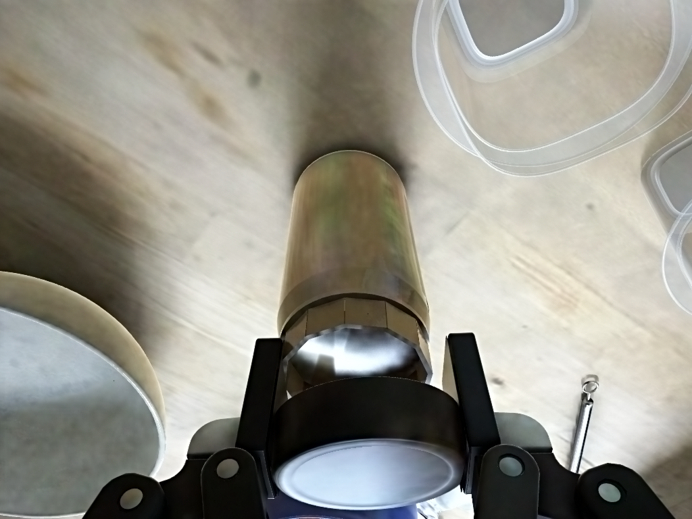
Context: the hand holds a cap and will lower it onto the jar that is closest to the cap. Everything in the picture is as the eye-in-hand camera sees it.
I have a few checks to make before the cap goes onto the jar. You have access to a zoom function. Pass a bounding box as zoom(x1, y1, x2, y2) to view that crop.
zoom(230, 229, 520, 519)
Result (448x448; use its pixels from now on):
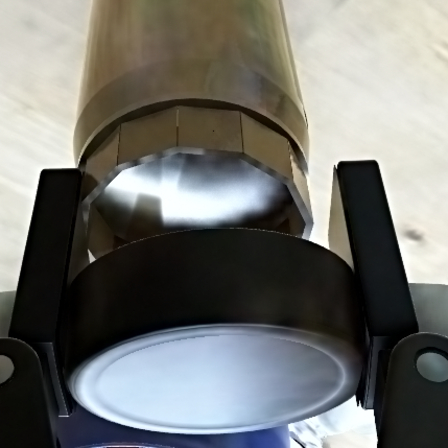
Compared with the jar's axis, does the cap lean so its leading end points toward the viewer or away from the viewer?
Toward
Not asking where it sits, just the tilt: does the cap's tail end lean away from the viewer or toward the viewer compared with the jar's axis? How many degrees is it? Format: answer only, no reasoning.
Away, 11.8°
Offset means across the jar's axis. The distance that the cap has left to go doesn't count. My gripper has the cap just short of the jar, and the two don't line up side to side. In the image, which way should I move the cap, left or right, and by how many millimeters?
Left, 3 mm
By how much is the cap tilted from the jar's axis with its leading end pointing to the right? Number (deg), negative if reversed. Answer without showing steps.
-1.7
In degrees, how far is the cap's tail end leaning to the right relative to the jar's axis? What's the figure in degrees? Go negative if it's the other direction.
1.7
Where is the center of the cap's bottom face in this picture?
(212, 297)
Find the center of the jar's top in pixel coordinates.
(193, 235)
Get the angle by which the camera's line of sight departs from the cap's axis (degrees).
63.3°
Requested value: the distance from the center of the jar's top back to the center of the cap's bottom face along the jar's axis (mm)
14 mm
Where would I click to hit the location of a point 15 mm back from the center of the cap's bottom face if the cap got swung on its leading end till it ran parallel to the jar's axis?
(215, 377)
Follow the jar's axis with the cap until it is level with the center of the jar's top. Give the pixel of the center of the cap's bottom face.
(210, 235)
